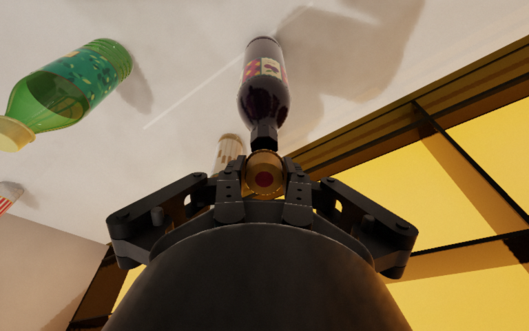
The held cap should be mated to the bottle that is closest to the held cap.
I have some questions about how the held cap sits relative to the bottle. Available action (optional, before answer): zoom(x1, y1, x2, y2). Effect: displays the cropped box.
zoom(210, 110, 310, 210)
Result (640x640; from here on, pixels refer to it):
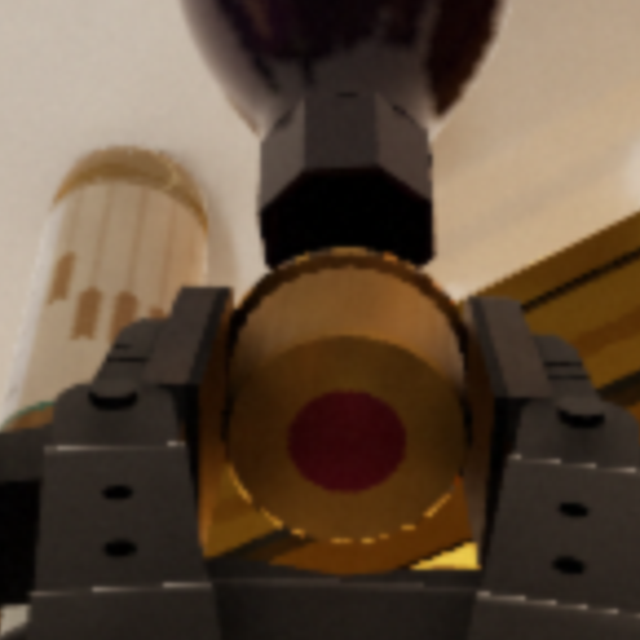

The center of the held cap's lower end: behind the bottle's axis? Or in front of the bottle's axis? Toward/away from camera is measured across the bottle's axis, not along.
Behind

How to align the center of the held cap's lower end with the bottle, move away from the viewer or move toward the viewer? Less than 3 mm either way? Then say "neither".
Toward
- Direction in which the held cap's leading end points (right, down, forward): [0.00, -0.45, 0.89]
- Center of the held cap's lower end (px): (346, 364)
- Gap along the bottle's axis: 20.9 mm
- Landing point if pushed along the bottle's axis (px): (346, 257)

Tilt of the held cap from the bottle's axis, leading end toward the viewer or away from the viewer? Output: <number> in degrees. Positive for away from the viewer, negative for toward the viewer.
+20

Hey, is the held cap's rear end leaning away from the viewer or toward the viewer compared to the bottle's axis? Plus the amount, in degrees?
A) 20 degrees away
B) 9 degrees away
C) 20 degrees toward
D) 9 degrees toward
C
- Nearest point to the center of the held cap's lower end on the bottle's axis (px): (347, 344)
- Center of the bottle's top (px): (347, 236)
